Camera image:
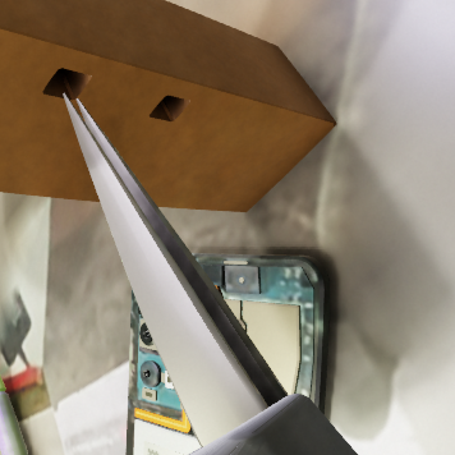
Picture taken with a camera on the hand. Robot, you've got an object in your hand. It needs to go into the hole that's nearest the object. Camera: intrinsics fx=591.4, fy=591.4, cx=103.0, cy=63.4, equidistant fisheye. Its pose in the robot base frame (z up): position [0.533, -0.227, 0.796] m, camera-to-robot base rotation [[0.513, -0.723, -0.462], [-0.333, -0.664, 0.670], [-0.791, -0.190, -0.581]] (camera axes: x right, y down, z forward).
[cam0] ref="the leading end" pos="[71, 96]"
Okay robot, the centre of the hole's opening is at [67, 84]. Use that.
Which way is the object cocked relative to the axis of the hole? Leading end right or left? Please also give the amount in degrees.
3° left
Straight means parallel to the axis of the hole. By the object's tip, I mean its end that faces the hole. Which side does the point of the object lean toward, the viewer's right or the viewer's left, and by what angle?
The viewer's left, 3°
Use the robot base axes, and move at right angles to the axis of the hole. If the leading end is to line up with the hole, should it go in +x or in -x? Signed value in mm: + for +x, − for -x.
-1.7
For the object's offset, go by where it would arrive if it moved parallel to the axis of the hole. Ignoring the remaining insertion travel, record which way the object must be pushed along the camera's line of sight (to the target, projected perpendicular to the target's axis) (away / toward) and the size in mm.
Away, 2.7 mm
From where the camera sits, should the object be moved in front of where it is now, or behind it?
behind
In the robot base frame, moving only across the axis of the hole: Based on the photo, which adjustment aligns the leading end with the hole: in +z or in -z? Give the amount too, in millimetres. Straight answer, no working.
2.0 mm -z
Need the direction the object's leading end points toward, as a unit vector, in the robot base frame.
[-0.06, 1.00, 0.02]
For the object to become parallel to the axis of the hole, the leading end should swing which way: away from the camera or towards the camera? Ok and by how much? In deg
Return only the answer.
1° towards
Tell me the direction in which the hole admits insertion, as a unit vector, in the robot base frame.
[0.00, 1.00, 0.00]
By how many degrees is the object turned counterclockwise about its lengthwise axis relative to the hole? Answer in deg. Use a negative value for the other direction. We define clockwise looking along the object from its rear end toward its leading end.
-10
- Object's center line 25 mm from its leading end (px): [135, 219]
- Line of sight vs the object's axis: 48°
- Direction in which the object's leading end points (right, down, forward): [-0.38, -0.63, 0.68]
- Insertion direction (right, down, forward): [-0.33, -0.66, 0.67]
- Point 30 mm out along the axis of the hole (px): [131, 233]
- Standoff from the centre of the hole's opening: 5.0 mm
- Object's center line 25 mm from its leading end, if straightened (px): [126, 225]
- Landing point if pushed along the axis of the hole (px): [62, 75]
